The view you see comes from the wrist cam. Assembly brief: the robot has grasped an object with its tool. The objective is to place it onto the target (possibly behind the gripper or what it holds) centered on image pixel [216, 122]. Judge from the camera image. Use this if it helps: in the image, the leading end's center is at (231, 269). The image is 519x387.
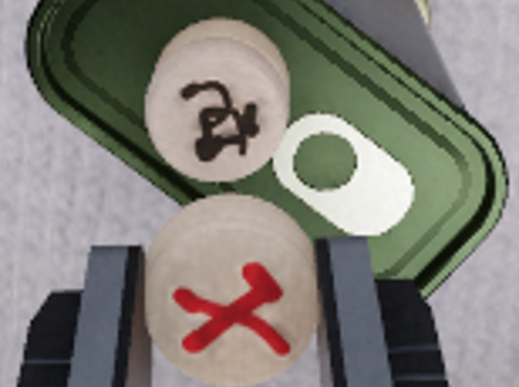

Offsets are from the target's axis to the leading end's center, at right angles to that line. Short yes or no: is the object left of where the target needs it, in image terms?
No
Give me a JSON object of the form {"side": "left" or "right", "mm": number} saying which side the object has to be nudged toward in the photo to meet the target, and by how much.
{"side": "left", "mm": 3.0}
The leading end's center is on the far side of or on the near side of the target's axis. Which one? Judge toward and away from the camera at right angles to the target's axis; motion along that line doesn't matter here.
Far side
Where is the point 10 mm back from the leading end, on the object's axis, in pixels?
(231, 308)
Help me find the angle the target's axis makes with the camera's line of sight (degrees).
26 deg
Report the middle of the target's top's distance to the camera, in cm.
19.3 cm
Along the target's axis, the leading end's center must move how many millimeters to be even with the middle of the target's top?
33.9 mm
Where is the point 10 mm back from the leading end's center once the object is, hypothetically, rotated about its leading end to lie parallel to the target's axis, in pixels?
(231, 313)
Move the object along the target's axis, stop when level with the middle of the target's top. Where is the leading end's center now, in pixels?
(232, 154)
